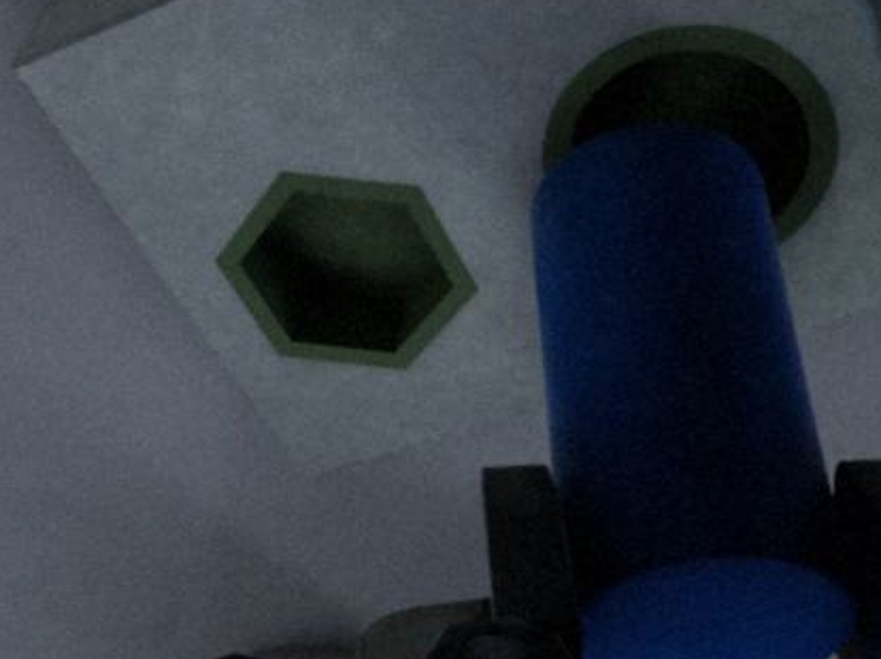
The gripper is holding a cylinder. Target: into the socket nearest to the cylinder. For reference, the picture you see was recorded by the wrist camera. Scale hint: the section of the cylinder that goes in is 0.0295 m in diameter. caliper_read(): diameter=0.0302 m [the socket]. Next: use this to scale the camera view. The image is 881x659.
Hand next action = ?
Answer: Swing the cylinder's tail end 5° left and 12° closer to the camera, pivoting on its leading end. Move the cylinder 6 mm right and 4 mm closer to the camera. Then slide it straight in.
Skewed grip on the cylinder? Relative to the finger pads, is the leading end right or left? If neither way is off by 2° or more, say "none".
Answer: none
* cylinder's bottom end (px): (646, 207)
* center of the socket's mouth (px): (688, 155)
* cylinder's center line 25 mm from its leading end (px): (670, 361)
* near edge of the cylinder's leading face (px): (643, 121)
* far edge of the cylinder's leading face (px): (649, 283)
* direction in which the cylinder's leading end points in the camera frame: [-0.01, -0.76, 0.65]
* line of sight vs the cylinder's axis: 46°
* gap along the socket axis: 5 mm
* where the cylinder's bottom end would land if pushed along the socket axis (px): (645, 184)
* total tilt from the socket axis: 13°
